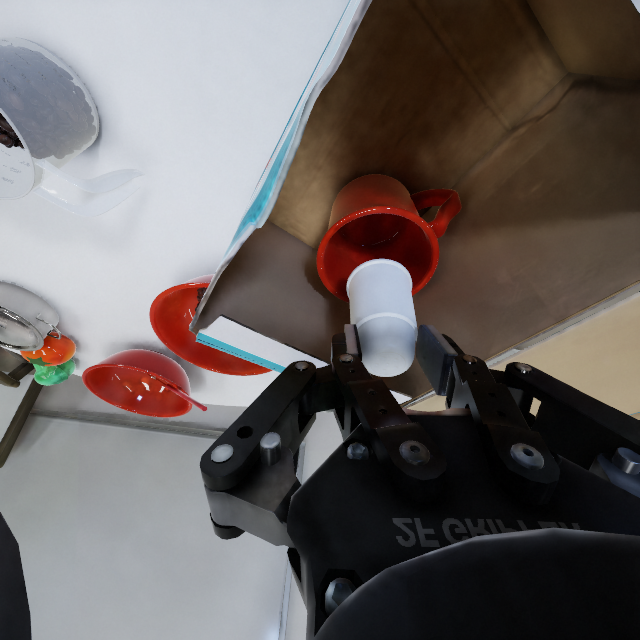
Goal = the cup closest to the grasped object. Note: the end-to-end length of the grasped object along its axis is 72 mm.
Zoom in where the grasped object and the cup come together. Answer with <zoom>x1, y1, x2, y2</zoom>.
<zoom>230, 100, 500, 370</zoom>
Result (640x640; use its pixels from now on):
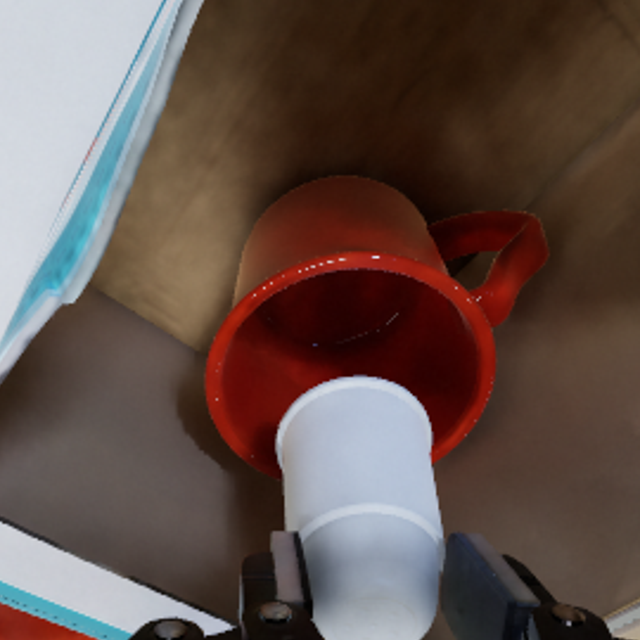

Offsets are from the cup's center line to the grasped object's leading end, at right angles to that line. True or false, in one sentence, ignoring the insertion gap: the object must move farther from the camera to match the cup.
False, it must not move farther from the camera.

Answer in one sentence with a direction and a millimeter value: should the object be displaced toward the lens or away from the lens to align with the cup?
It should be displaced 3.2 mm toward the lens.

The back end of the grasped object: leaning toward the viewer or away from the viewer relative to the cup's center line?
Toward

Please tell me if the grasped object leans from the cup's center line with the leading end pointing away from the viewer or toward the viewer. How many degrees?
5 degrees away
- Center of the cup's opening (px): (346, 391)
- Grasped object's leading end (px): (352, 440)
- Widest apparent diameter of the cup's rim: 267 px
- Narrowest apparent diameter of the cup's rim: 212 px
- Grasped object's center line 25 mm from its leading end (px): (357, 493)
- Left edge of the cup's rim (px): (219, 408)
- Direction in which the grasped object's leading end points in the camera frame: [0.08, -0.67, 0.74]
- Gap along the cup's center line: 0.0201 m
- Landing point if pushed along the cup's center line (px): (348, 399)
